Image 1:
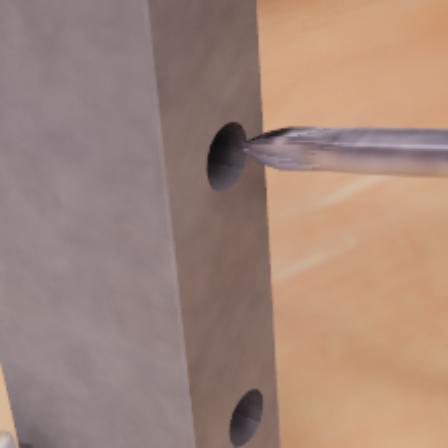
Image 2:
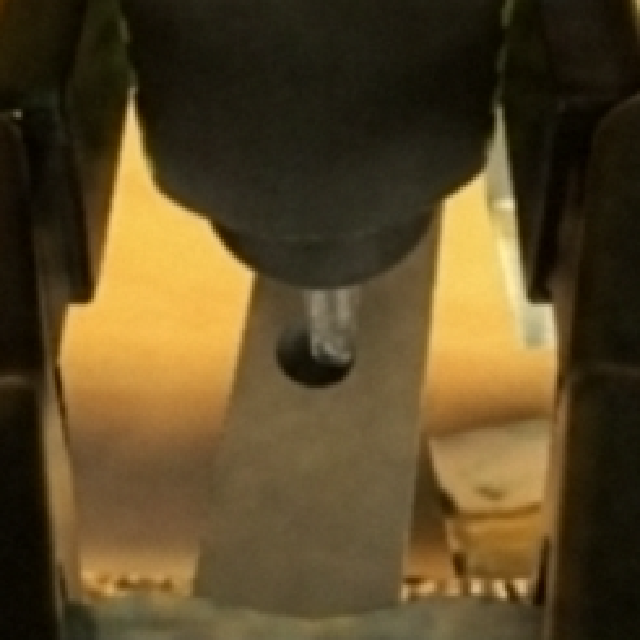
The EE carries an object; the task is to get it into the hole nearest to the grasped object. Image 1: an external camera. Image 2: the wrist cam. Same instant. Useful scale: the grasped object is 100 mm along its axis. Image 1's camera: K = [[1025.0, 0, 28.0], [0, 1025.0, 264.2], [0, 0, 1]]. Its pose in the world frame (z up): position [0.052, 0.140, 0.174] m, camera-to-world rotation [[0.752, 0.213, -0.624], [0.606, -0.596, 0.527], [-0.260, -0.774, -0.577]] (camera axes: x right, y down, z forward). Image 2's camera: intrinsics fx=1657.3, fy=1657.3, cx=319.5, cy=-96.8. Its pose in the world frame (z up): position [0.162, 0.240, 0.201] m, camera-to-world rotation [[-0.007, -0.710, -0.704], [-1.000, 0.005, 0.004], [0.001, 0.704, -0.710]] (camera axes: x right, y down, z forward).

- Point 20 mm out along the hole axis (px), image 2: [326, 259]
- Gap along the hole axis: 4.9 mm
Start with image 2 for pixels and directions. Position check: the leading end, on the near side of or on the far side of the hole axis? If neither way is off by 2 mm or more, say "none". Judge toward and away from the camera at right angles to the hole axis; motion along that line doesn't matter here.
Near side
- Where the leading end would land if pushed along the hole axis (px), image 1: [214, 140]
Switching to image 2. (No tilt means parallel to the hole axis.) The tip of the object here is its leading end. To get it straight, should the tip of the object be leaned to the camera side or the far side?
Lean it 7.2° to the camera side.
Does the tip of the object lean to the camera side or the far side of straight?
It leans to the far side, by 7.2°.
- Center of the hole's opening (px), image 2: [316, 350]
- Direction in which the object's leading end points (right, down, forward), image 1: [-0.73, -0.11, 0.67]
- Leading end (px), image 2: [335, 360]
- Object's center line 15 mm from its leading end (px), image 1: [350, 151]
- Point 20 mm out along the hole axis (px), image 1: [359, 186]
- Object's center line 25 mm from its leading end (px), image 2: [330, 264]
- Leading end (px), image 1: [245, 147]
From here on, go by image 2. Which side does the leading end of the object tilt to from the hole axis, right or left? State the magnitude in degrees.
Right, 4.2°
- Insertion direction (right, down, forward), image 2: [-0.06, 0.71, 0.70]
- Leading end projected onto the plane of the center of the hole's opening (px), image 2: [332, 381]
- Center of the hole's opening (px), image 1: [227, 157]
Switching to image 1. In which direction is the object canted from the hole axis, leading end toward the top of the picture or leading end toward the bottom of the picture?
Down
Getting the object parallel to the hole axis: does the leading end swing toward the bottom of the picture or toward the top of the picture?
Up
